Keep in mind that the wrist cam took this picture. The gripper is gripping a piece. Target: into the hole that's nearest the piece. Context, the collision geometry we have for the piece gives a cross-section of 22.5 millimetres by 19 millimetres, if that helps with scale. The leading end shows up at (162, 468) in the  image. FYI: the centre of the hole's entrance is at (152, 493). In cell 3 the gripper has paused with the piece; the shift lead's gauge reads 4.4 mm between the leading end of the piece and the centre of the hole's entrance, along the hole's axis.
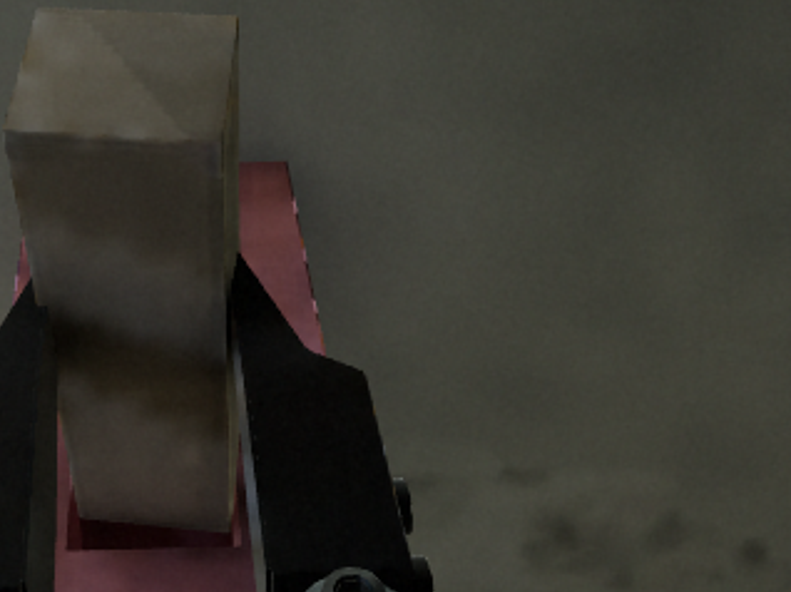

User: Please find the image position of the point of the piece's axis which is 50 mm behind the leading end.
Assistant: (142, 267)
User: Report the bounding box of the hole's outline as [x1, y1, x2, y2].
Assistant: [65, 441, 241, 551]
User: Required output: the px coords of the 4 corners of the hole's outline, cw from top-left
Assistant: (72, 446), (231, 441), (241, 546), (65, 551)
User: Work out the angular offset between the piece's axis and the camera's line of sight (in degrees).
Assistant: 29°
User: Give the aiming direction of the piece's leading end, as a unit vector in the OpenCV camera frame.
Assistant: [0.07, 0.69, 0.72]
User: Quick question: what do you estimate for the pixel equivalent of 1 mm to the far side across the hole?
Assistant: 4.7
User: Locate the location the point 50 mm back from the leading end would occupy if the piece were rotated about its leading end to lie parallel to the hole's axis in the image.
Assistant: (148, 186)
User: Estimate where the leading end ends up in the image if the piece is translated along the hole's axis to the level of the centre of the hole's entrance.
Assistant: (163, 490)
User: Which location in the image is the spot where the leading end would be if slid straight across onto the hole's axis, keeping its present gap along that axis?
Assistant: (151, 472)
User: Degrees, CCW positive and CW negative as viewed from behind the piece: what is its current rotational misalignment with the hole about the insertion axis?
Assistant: -9°
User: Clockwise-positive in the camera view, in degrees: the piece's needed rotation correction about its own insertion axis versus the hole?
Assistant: -9°
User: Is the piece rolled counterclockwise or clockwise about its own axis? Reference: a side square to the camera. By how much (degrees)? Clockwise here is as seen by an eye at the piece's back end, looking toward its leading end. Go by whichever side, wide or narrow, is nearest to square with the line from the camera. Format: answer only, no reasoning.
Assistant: Clockwise, 12°
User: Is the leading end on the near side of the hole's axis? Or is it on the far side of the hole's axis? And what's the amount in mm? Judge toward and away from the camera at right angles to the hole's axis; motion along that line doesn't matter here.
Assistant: Far side, 0.7 mm
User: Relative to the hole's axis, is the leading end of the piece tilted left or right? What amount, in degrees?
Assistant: Right, 1°
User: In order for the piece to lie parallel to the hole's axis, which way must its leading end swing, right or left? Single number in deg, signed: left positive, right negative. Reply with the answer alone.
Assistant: 1
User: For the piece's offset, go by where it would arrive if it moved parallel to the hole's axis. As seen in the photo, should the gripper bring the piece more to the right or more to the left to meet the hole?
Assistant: It should bring it more to the left.
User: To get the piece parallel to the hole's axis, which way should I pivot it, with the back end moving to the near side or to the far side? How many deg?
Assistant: Far side, 18°
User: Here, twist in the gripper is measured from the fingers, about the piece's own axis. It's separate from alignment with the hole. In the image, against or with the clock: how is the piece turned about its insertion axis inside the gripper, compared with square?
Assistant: with the clock
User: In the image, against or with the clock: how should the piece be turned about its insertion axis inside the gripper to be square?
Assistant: against the clock
